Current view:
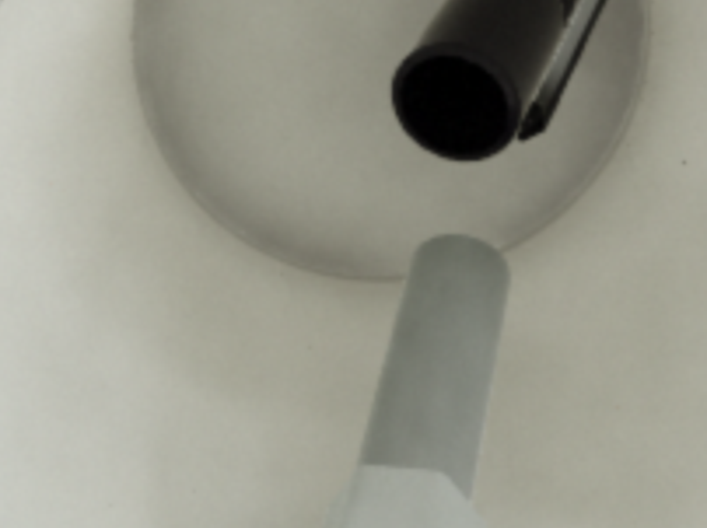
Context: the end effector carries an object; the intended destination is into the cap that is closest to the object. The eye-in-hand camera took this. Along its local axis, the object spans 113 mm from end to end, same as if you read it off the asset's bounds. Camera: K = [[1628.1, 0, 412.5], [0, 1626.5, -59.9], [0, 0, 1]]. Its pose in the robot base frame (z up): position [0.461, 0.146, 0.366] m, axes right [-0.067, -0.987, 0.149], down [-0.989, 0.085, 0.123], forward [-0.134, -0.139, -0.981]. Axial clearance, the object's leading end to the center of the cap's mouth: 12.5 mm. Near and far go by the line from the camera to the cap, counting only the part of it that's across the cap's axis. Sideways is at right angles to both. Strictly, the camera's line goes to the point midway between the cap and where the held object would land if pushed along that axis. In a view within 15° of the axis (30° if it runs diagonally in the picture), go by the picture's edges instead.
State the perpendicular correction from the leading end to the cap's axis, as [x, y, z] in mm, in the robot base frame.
[9.2, 3.7, 0.9]
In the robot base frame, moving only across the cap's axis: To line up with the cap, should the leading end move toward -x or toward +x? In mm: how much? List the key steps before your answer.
Move to the right ≈ -7.4 mm, along [-0.50, -0.82, 0.28]
Move away from the viewer ≈ -6.6 mm, along [-0.82, 0.35, -0.45]
x: -7.4 × -0.5 + -6.6 × -0.82 = 9.1 mm
So: +x, 9.1 mm
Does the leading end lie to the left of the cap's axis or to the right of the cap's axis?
right
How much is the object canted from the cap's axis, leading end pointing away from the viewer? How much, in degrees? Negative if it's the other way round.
0
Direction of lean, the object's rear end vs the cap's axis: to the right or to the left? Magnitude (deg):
right, 9°
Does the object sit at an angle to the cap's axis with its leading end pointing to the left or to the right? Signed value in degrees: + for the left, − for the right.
9
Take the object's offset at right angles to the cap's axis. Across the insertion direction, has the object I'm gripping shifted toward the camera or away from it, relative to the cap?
It has shifted away from the camera.
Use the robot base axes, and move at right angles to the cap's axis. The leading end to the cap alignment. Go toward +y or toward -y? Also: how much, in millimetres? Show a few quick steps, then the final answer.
Move to the right ≈ -7.4 mm, along [-0.50, -0.82, 0.28]
Move away from the viewer ≈ -6.6 mm, along [-0.82, 0.35, -0.45]
y: -7.4 × -0.82 + -6.6 × 0.35 = 3.8 mm
So: +y, 3.8 mm
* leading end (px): (459, 275)
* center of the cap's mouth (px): (453, 105)
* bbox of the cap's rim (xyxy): [399, 55, 508, 153]
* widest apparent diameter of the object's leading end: 104 px
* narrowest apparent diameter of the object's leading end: 79 px
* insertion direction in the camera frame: [0.31, -0.41, 0.86]
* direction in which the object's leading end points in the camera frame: [0.17, -0.48, 0.86]
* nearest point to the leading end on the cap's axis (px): (411, 179)
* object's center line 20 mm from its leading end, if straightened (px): (384, 430)
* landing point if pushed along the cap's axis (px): (498, 195)
